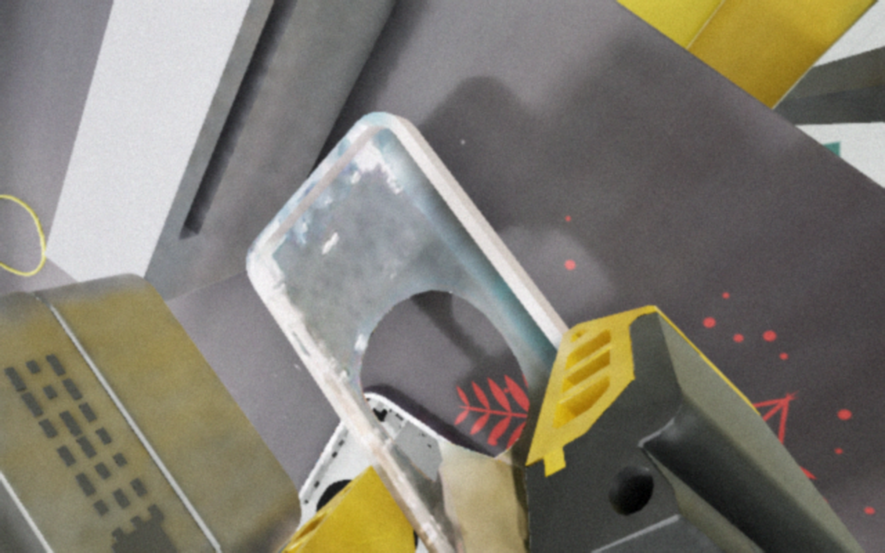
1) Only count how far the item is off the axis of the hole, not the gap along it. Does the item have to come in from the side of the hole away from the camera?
Yes
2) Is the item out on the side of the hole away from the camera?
Yes
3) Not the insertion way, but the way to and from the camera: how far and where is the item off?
18.9 mm too far from the camera
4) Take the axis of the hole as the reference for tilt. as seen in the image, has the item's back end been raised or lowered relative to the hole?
it's been lowered.
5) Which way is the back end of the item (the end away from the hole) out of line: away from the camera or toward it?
Toward it
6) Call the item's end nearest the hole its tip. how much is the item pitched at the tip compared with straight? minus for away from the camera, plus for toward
-4°
